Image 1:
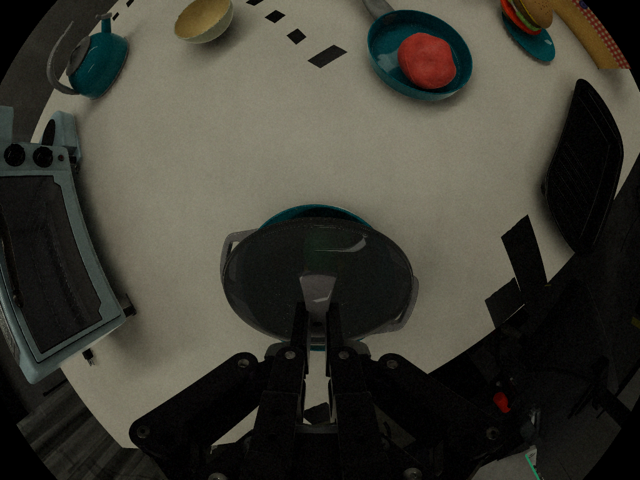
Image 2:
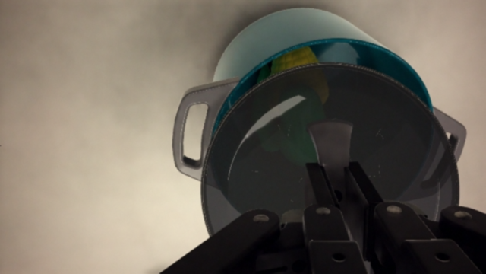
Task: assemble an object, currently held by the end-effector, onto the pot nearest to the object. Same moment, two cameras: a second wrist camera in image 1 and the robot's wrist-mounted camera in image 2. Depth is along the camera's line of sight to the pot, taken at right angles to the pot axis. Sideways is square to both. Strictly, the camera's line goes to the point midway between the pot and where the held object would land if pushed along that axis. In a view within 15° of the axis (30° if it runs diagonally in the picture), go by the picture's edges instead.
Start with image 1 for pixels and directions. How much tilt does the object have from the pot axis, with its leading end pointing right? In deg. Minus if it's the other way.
-13
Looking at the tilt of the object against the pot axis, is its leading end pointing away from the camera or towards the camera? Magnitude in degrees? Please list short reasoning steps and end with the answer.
Leading end at (317, 296)
10 mm back along its center line: (317, 310)
If it were straight, that would be at (315, 303)
The difference has a component of 7.2 px away from the camera
At about 1.6 px/mm, that's 7.2 / 1.6 = 4.5 mm
Its tail end leans asin(4.5 / 10) = 27° that way, so its leading end points towards the camera
Answer: Towards, 27°
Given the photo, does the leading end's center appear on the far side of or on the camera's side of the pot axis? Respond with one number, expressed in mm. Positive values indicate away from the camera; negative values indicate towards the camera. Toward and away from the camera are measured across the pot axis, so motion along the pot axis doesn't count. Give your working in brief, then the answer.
Image 1: leading end at (317, 296), pot at (314, 285)
Image 2: leading end at (327, 190), pot at (323, 150)
Let g be the gap along the axis, d the offset away from image 1's camera, and s the offset to the right in image 1
s ≈ 3.8 mm
In image 1 it looks 5.4 mm out along the axis: 0.36 g + 0.93 d - 0.03 s = 5.4
In image 2 it looks 16.6 mm out along the axis: 0.57 g - 0.61 d - 0.54 s = 16.6
Solving: g = 27.6 mm, d = -4.8 mm
Answer: -4.8
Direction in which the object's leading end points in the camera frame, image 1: [0.00, -0.63, 0.78]
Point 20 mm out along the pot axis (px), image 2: (334, 173)
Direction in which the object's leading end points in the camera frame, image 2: [0.04, 0.00, 1.00]
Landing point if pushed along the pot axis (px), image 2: (313, 157)
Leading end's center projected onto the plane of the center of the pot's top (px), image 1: (322, 281)
